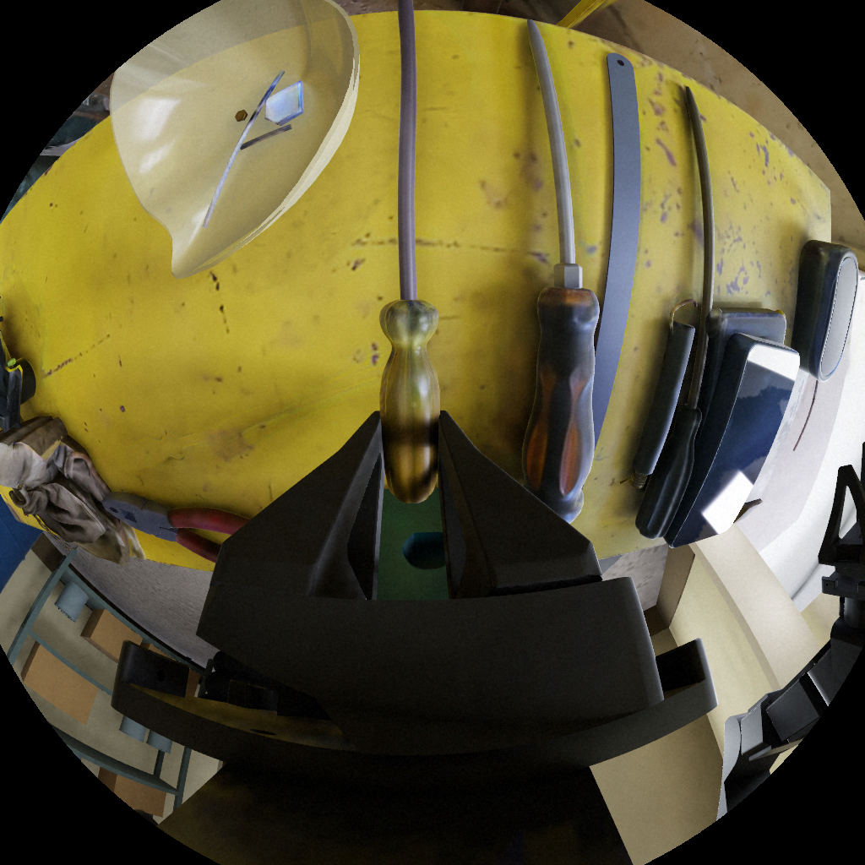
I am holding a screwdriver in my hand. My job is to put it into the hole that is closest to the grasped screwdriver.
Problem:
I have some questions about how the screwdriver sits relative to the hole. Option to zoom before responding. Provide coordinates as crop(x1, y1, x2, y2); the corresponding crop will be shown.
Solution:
crop(210, 330, 550, 670)
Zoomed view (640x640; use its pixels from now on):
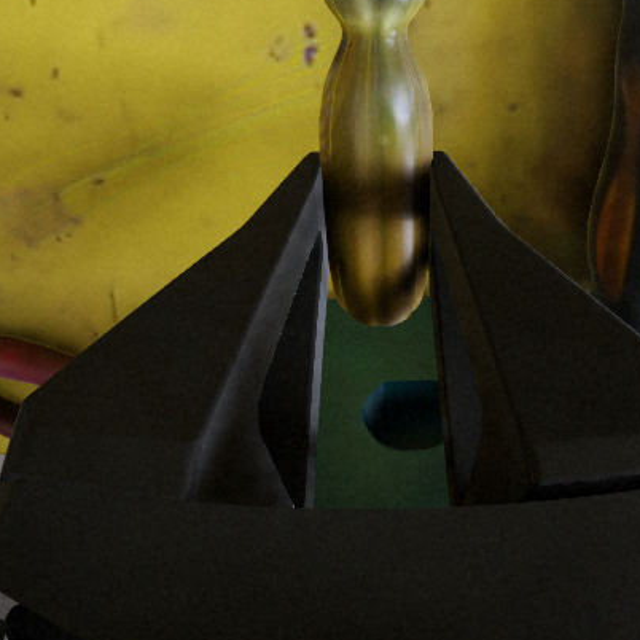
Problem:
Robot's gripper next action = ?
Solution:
Swing the screwdriver's back end 4° to the near side, pivoting on its leading end. Move the screwdriver 6 mm right and 3 mm to the near side. Then push it straight in.
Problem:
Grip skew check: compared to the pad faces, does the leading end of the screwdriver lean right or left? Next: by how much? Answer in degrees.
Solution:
Right, 1°
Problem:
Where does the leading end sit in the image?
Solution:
(380, 311)
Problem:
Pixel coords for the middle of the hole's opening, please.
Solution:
(411, 411)
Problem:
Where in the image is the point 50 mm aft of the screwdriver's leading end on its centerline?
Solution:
(370, 70)
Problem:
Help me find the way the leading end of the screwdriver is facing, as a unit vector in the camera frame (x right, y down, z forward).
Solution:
[0.01, 0.90, 0.44]
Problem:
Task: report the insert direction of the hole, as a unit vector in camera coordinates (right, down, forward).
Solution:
[0.01, 0.86, 0.50]
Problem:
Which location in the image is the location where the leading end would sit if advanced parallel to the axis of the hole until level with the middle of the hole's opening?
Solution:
(386, 403)
